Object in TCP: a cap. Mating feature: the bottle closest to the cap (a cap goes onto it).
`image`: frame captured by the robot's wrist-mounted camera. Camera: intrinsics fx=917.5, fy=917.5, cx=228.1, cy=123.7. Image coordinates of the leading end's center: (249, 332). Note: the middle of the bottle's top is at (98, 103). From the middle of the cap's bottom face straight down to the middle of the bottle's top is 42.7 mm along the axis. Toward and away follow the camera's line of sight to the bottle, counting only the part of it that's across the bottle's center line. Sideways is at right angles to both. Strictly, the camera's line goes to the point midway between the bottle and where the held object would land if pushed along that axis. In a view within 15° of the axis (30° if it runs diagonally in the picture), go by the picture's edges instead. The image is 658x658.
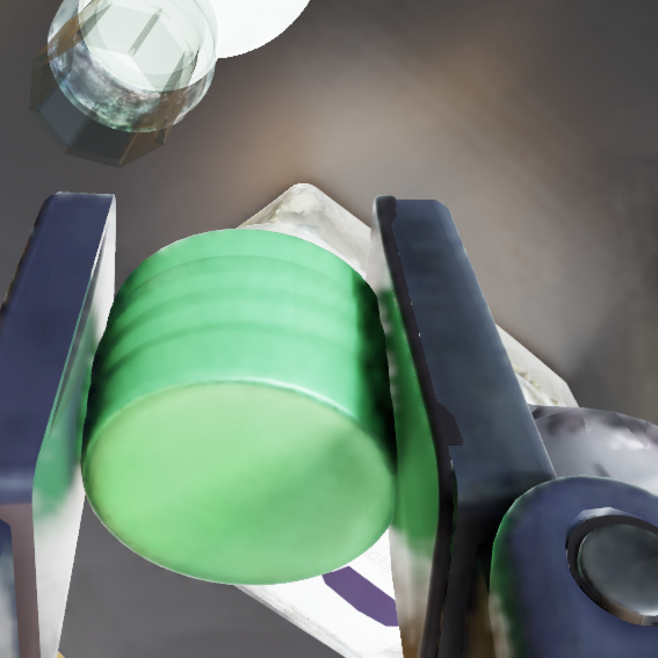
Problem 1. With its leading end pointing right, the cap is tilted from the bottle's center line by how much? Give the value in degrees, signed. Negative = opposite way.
-7
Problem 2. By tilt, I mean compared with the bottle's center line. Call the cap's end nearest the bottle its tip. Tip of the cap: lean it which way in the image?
Right
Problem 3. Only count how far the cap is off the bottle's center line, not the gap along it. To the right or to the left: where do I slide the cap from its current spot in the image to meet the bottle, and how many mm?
To the left, 26 mm
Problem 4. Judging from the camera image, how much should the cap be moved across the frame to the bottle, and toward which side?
26 mm toward the left
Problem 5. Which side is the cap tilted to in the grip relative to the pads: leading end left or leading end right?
right
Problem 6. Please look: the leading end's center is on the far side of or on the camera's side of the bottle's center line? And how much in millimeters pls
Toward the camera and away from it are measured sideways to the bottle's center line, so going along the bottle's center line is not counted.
13 mm to the camera's side
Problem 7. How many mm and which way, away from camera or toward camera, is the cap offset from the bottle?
13 mm toward the camera.
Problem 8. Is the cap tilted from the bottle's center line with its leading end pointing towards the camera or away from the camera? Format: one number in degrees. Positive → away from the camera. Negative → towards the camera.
3
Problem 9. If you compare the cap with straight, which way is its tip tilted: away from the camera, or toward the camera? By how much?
Away from the camera, 3 degrees
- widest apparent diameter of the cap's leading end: 279 px
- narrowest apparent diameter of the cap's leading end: 204 px
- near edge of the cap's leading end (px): (307, 230)
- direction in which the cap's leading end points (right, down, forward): [0.06, -0.50, 0.86]
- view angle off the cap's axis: 43°
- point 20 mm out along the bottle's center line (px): (46, 183)
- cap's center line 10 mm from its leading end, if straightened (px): (228, 415)
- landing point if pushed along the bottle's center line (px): (305, 110)
